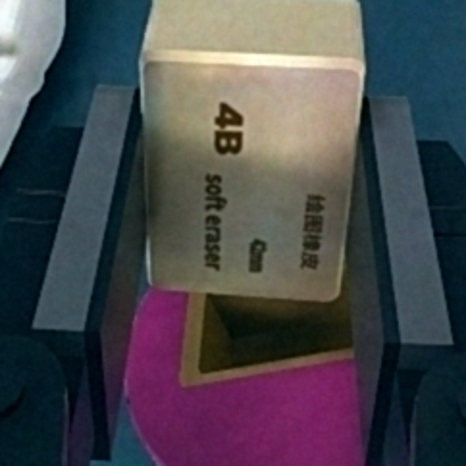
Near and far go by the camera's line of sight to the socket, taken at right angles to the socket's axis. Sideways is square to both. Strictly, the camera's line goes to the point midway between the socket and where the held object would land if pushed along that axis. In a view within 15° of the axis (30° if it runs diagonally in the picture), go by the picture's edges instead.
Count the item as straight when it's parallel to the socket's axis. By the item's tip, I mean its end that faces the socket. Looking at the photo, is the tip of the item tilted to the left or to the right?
To the left.
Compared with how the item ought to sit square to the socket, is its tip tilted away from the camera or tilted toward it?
Away from the camera
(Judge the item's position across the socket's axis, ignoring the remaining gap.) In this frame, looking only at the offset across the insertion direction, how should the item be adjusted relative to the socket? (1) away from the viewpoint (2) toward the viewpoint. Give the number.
1
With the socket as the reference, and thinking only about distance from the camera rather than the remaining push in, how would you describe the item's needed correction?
Further from the camera
